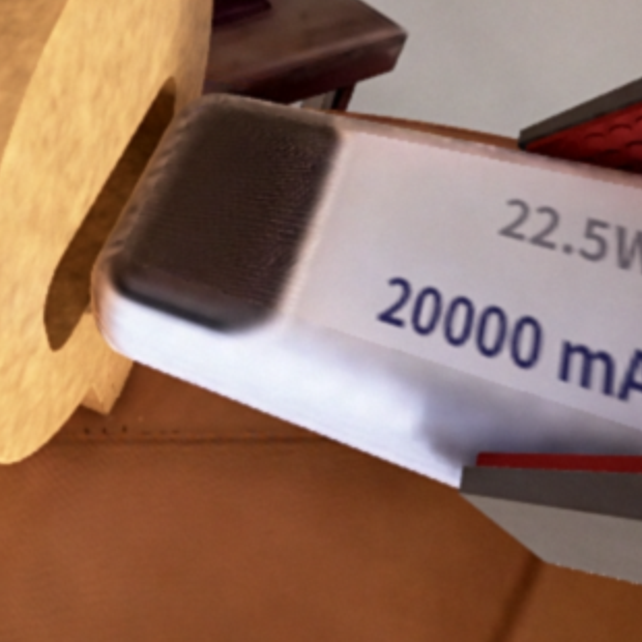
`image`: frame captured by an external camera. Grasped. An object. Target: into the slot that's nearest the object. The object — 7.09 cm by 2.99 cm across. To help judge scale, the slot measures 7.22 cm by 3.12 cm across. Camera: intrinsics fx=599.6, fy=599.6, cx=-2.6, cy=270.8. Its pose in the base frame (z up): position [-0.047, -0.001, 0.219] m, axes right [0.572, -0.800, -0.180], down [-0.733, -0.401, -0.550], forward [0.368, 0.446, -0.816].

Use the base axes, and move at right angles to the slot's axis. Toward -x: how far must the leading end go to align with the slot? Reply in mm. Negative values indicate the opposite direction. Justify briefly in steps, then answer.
Move toward the bottom of the picture ≈ 1.7 mm, along [-0.80, -0.08, -0.60]
Move further from the camera ≈ -11.1 mm, along [0.60, 0.06, -0.80]
x: 1.7 × -0.8 + -11.1 × 0.6 = -8.0 mm
=> 8.0
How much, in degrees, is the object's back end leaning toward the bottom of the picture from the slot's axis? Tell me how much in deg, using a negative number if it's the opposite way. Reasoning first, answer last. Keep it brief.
Leading end at (134, 207)
50 mm back along its center line: (355, 271)
If it were straight, that would be at (354, 273)
The difference has a component of 2.1 px toward the top of the picture
At about 4.74 px/mm, that's 2.1 / 4.74 = 0.4 mm
Its back end leans asin(0.4 / 50) = 0° that way
=> 0
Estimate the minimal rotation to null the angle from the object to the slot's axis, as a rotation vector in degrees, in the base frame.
[0, 0, -1]
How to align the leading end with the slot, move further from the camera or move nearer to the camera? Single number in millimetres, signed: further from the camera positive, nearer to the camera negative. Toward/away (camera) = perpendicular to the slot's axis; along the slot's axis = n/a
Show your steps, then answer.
Leading end at (134, 207), slot at (117, 209)
Gap along the axis ≈ 0.8 mm
Pushed straight in, it lands at (131, 206)
Its miss has a component of 11.9 px further from the camera
Scale that way ≈ 1.07 px/mm
Offset = 11.9 / 1.07 = 11.1 mm
=> -11.1
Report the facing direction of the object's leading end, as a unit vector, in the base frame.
[-0.11, 0.99, 0.00]
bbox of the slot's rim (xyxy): [44, 77, 175, 350]
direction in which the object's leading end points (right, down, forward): [-0.86, -0.32, 0.40]
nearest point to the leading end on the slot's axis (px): (120, 210)
